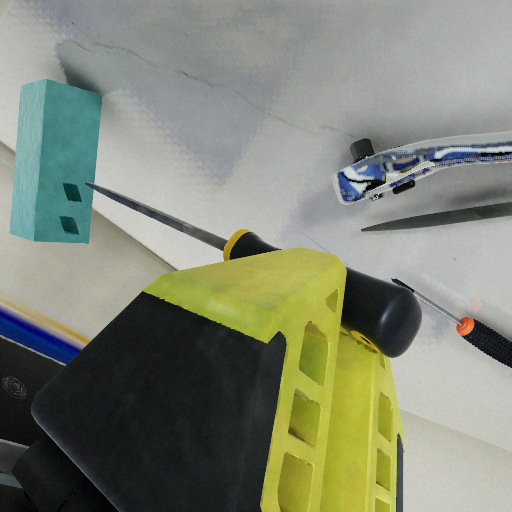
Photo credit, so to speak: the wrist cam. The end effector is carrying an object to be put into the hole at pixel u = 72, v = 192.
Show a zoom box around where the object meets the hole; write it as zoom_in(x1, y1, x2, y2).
zoom_in(40, 120, 140, 220)
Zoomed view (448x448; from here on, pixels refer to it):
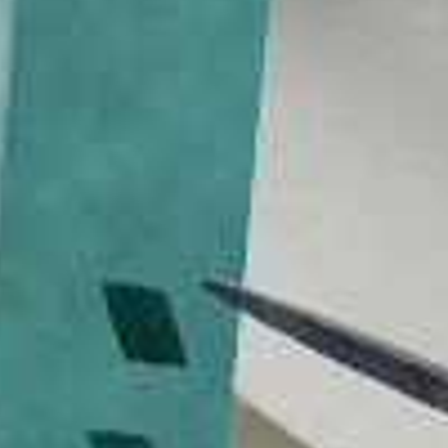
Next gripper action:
Tilt the object's back end 8.5° toward the top of the picture, pivoting on its leading end. Shift the object 6 mm toward the bottom of the picture and 5 mm to the far side. Then slide it straight in.
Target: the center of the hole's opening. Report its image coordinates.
(144, 325)
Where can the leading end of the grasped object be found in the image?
(206, 281)
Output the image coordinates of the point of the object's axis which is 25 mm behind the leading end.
(312, 329)
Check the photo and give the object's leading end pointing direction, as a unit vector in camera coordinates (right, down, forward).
[-0.67, -0.30, 0.68]
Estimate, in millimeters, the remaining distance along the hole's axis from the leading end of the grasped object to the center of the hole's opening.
25 mm
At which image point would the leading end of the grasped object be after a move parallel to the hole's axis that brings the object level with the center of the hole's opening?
(106, 272)
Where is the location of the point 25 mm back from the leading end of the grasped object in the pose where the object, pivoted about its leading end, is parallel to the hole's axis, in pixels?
(323, 292)
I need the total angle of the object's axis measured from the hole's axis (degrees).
8.7
